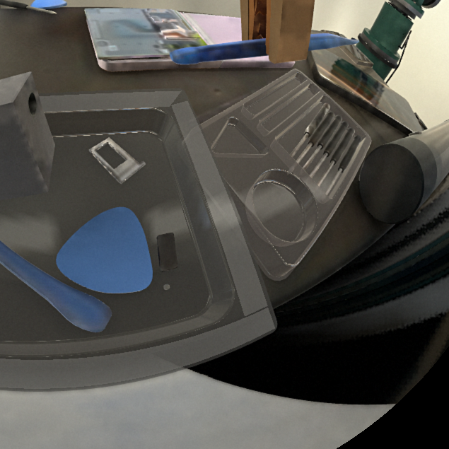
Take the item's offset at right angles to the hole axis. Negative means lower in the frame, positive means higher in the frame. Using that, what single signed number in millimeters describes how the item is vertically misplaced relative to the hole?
+4.7 mm
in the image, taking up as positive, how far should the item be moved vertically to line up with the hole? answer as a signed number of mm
-4.7 mm
